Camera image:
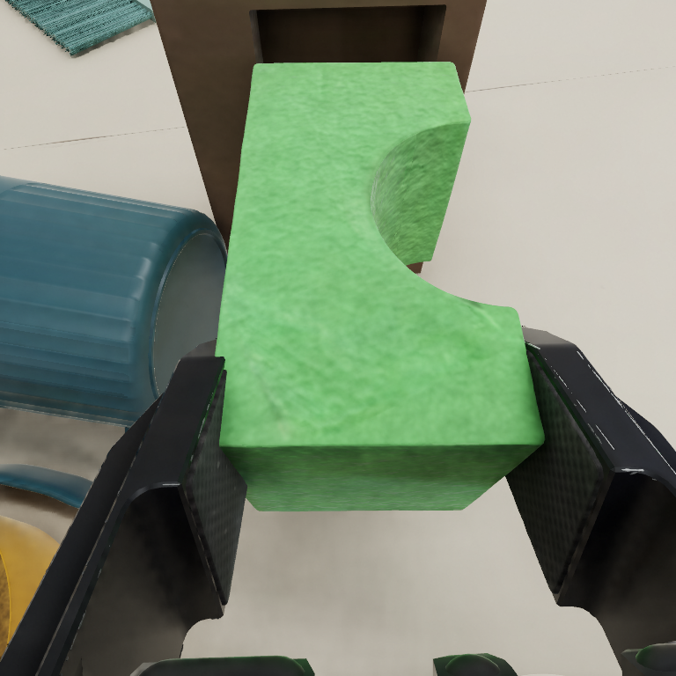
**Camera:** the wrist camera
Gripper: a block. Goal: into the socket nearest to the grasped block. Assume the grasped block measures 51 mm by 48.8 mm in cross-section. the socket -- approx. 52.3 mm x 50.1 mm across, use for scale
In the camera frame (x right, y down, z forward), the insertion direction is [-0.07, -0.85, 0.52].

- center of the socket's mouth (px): (346, 98)
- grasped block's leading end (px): (351, 145)
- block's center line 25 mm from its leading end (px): (354, 206)
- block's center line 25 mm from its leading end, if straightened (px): (359, 205)
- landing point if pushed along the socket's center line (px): (346, 108)
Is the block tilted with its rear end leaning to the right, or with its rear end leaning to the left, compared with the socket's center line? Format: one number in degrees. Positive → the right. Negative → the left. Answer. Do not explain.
-3
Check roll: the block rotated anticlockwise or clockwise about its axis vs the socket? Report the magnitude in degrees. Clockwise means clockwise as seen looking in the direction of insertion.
0 degrees
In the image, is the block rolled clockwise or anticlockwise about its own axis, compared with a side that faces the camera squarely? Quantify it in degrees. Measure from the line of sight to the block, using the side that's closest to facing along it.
4 degrees clockwise
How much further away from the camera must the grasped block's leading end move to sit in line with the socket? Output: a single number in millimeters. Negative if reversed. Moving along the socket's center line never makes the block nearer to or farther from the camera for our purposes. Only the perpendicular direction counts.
-3
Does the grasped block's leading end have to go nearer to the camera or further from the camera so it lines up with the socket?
nearer
